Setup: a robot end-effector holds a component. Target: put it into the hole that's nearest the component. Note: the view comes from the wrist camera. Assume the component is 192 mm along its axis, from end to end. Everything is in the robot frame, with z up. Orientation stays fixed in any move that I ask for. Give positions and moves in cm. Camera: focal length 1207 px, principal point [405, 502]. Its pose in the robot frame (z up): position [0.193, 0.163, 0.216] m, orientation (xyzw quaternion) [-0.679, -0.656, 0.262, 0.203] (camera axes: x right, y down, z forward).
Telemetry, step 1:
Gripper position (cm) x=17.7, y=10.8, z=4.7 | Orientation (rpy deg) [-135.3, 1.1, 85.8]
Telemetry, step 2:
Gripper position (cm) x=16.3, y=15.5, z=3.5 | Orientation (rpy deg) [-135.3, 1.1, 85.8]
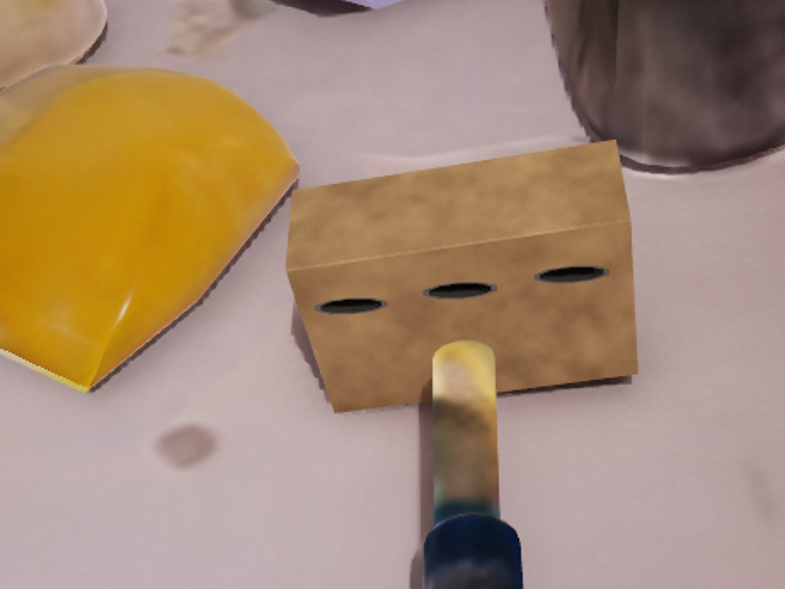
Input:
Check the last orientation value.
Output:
[-135.3, 1.1, 85.8]

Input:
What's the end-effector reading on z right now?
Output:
3.5 cm

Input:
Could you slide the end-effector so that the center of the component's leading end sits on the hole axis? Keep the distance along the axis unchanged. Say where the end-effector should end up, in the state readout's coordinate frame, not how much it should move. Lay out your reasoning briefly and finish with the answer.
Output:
Now at x=16.3, y=15.5, z=3.5
Move by x=0.0, y=0.0, z=0.1
x: 16.3 + 0.0 = 16.3
y: 15.5 + 0.0 = 15.5
z: 3.5 + 0.1 = 3.6
Answer: x=16.3, y=15.5, z=3.6
